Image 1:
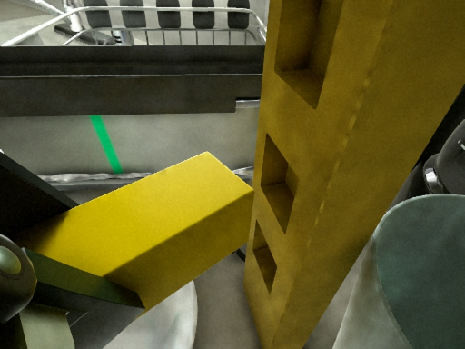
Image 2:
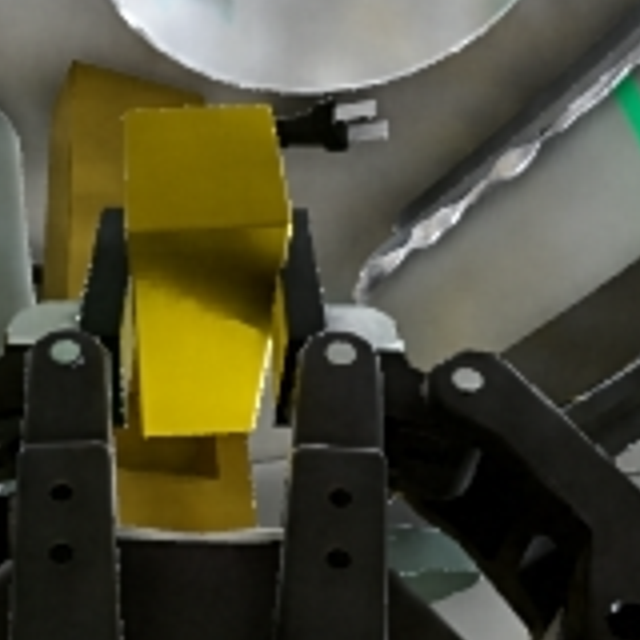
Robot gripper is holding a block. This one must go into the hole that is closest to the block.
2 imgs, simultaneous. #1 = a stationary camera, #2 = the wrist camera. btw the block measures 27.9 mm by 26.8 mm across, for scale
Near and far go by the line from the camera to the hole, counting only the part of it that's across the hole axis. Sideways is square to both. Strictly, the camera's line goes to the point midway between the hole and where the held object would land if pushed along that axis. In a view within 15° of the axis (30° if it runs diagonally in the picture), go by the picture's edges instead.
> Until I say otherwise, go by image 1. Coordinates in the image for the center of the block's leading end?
x=229, y=196
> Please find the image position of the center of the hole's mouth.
x=275, y=183
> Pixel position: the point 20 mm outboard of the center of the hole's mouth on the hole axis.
x=225, y=192
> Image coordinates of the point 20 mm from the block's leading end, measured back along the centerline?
x=183, y=221
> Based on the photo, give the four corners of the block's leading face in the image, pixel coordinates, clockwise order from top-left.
x=207, y=149, x=256, y=190, x=249, y=241, x=209, y=200
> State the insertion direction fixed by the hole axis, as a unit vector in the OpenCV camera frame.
[0.96, -0.16, 0.21]
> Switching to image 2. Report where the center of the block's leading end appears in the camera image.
x=194, y=384
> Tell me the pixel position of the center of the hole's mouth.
x=165, y=423
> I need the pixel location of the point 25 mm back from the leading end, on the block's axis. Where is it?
x=196, y=333
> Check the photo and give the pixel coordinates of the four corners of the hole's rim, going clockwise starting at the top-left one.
x=113, y=366, x=210, y=381, x=219, y=479, x=116, y=468
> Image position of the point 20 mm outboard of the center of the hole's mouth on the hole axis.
x=198, y=389
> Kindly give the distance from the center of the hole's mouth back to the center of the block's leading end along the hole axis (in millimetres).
18.8
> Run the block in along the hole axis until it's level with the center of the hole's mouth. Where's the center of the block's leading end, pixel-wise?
x=164, y=416
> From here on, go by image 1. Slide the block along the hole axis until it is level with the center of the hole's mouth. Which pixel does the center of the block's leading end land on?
x=275, y=187
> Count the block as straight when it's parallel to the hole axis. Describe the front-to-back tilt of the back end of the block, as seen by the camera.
Leaning toward the camera
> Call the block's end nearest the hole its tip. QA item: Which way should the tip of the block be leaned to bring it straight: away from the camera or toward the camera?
The tip should be leaned 17° toward the camera.
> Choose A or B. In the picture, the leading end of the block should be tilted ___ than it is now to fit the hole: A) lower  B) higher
A
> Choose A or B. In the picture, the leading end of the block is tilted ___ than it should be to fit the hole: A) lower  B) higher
B
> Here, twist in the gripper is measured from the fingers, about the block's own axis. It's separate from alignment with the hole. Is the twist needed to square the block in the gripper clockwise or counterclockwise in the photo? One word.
clockwise
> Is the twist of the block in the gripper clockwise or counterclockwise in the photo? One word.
counterclockwise
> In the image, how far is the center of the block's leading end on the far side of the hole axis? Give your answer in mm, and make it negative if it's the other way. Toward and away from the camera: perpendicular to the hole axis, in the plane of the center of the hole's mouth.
1.3
